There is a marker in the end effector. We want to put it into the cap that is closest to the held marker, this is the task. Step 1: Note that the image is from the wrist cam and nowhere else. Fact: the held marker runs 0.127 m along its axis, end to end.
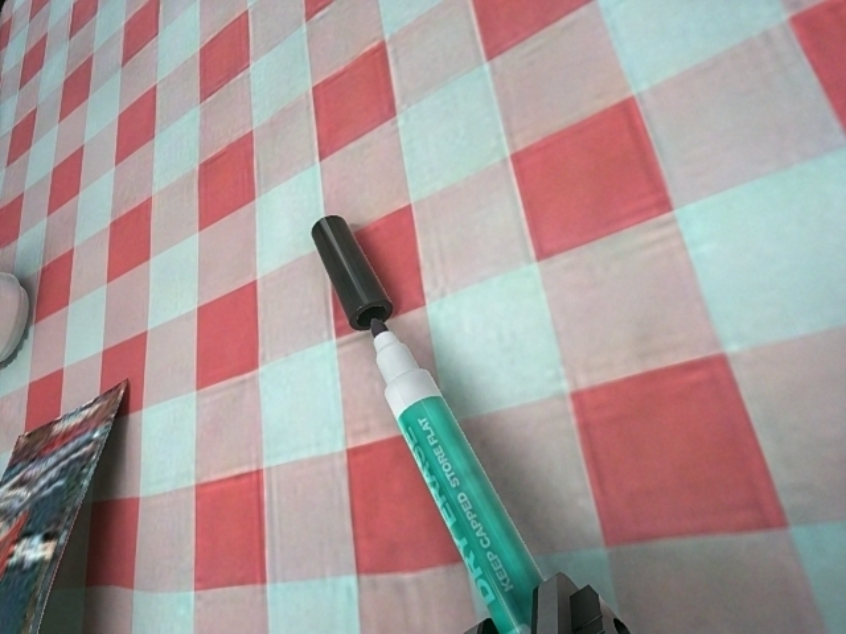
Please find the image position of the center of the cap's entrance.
(371, 316)
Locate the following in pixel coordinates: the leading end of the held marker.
(373, 319)
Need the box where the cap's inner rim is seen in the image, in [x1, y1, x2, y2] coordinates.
[357, 306, 386, 326]
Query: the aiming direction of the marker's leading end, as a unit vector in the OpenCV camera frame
[-0.43, -0.72, 0.54]
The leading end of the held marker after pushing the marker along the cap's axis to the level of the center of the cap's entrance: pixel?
(365, 302)
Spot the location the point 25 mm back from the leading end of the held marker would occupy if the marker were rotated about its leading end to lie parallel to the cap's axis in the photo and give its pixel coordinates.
(405, 383)
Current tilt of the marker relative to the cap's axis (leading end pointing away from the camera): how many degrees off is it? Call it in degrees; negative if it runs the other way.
4
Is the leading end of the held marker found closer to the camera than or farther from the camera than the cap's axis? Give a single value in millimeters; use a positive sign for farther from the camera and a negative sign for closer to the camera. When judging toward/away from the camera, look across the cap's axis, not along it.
-9.8
